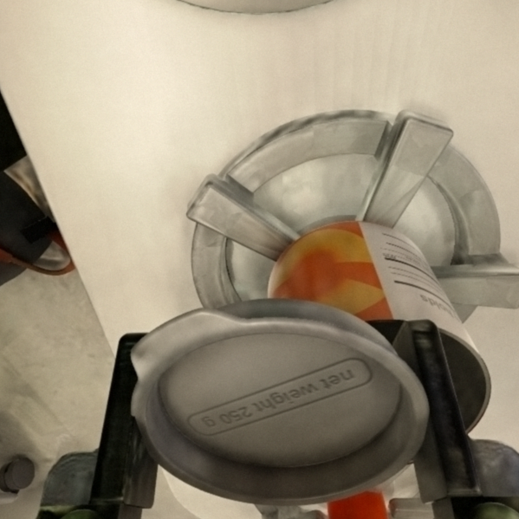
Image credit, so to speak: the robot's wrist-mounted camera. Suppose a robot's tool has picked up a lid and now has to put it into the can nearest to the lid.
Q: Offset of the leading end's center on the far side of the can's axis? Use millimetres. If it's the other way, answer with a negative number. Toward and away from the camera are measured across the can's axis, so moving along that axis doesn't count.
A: -24.4
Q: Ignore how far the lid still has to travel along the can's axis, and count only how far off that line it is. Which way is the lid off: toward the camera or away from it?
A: Toward the camera, 24.4 mm.
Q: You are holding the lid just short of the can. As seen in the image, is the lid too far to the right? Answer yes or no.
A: No
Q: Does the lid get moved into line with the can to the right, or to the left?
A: right
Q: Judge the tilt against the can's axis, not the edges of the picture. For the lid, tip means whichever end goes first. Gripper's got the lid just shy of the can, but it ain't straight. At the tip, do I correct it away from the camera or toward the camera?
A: Away
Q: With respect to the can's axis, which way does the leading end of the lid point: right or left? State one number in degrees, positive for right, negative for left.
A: 1
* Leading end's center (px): (277, 395)
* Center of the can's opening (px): (374, 403)
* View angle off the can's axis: 52 degrees
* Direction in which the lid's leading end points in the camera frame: [0.04, -0.54, 0.84]
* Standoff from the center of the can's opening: 14.4 mm
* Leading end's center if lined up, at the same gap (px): (385, 448)
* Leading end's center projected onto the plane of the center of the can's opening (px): (277, 352)
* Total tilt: 2 degrees
